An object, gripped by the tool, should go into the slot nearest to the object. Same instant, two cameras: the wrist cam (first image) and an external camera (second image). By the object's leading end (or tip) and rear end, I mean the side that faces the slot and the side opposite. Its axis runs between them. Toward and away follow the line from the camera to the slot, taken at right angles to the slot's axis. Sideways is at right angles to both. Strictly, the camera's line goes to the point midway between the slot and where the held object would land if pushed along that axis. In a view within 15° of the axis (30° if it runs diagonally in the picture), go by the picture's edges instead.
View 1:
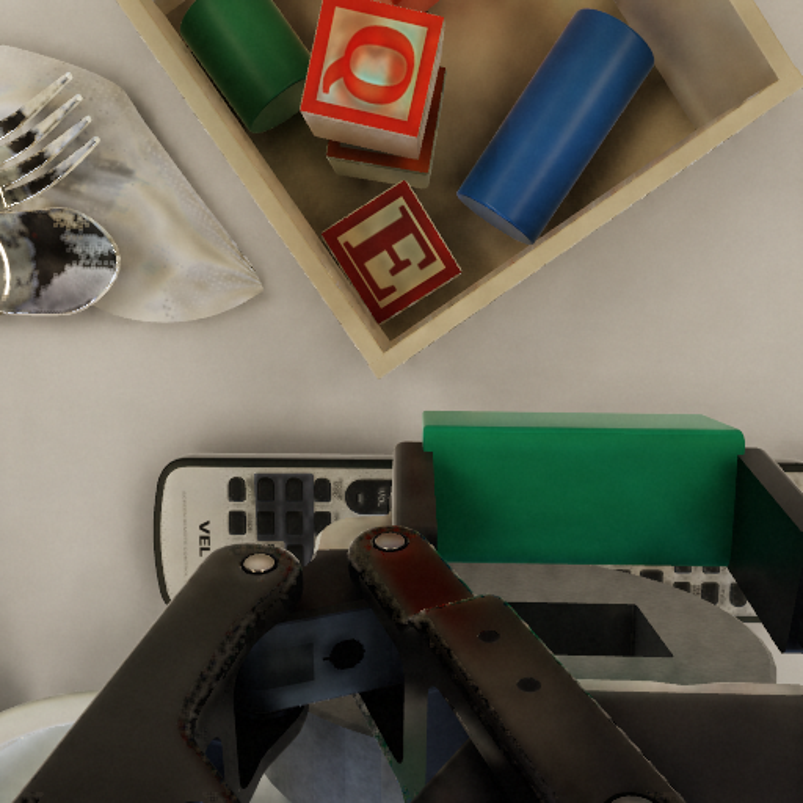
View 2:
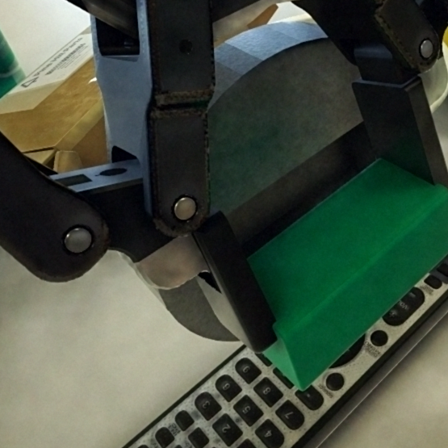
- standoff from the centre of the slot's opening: 18.4 mm
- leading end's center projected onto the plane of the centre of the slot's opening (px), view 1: [564, 634]
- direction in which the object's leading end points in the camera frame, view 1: [-0.01, 0.99, 0.12]
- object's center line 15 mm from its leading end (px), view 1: [569, 476]

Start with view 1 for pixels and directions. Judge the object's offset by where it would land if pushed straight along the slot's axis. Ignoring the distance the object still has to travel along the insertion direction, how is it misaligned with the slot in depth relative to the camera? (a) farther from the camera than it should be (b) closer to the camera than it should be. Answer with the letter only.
b
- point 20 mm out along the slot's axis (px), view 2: [349, 228]
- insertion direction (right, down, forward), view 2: [-0.69, -0.39, 0.61]
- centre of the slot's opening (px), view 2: [307, 199]
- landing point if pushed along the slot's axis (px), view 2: [275, 211]

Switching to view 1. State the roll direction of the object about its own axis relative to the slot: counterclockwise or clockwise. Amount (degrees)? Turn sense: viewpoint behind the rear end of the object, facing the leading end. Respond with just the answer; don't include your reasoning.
1° counterclockwise
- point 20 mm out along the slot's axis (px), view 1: [505, 534]
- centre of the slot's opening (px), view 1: [502, 625]
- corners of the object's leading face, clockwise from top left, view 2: [217, 276], [380, 153], [388, 212], [242, 333]
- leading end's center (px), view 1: [567, 548]
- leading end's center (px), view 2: [314, 239]
